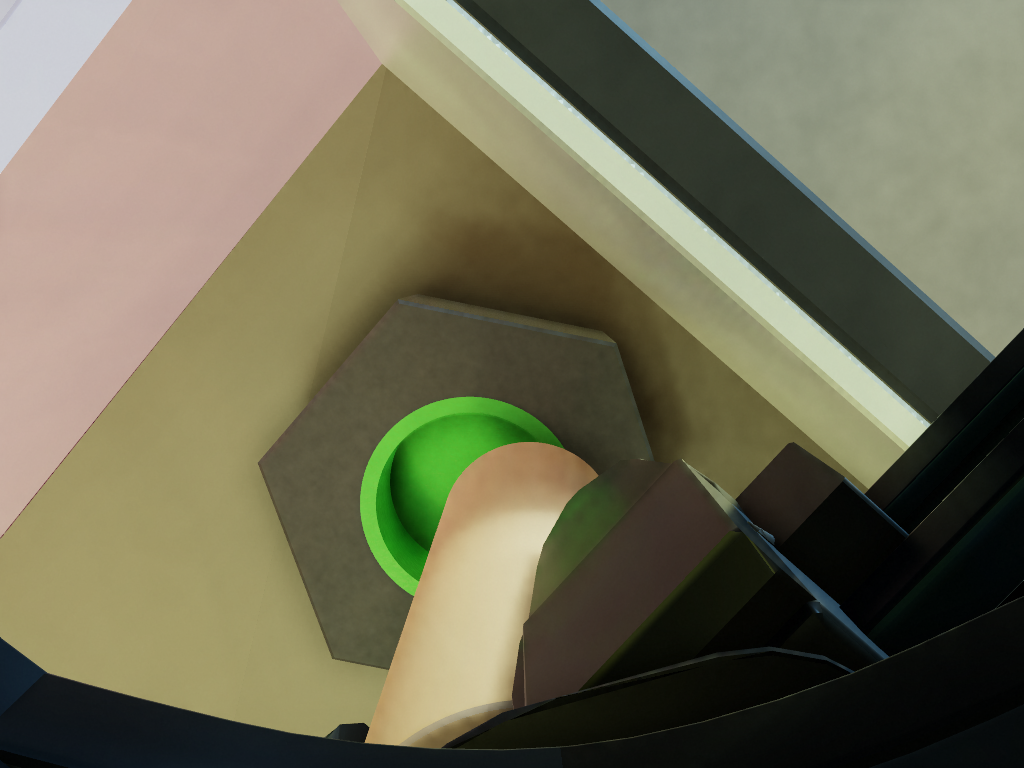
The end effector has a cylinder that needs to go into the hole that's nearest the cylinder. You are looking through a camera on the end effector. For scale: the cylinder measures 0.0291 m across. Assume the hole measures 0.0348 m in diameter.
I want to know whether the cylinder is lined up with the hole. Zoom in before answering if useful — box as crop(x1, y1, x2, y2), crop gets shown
crop(160, 150, 750, 740)
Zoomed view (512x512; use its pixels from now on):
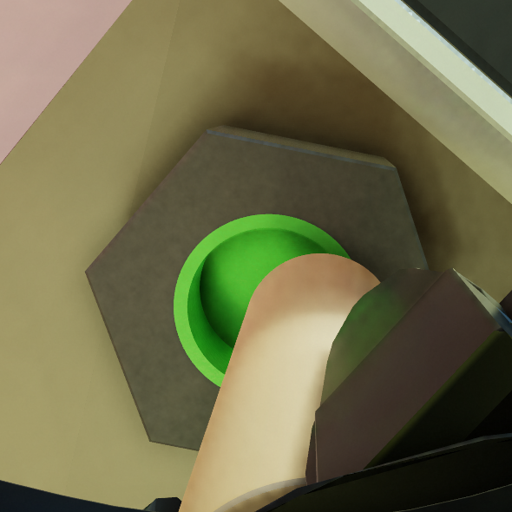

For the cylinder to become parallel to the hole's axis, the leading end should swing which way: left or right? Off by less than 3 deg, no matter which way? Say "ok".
ok

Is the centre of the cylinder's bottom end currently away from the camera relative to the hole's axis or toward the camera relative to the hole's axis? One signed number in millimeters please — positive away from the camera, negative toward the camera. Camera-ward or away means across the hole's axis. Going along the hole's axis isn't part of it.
-1.3

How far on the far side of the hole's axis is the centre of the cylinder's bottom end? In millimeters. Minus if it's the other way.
-1.3

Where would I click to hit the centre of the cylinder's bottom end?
(320, 327)

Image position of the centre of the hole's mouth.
(269, 309)

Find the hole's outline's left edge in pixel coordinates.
(187, 300)

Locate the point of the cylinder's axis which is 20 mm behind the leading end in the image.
(320, 361)

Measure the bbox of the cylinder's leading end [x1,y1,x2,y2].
[245, 253, 395, 399]

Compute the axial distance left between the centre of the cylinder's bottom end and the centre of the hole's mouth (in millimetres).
13.5 mm

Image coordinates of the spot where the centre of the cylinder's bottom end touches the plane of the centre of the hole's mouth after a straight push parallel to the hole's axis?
(320, 308)

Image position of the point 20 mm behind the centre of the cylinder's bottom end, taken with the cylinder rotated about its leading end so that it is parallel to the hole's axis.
(320, 361)

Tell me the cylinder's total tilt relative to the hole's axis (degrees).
0 deg
